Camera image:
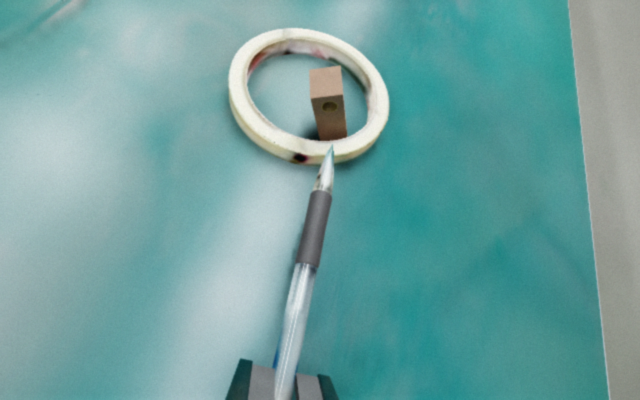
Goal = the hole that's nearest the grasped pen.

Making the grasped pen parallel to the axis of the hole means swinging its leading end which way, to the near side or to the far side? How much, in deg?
near side, 1°

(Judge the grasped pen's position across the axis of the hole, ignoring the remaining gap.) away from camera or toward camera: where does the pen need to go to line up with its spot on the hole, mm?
away from camera, 2.6 mm

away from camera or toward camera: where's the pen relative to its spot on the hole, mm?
toward camera, 2.6 mm

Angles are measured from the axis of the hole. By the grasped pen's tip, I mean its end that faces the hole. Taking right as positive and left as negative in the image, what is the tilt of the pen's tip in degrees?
13°

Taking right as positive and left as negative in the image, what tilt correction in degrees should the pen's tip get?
-13°

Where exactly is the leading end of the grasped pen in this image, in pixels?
(332, 144)

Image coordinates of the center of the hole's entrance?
(329, 106)

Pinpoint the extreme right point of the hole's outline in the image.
(337, 106)

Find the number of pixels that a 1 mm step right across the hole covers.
2.0

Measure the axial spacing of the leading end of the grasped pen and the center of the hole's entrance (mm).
23.8 mm

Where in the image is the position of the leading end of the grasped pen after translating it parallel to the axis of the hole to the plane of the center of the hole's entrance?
(329, 103)

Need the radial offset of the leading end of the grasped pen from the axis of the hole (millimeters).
2.6 mm
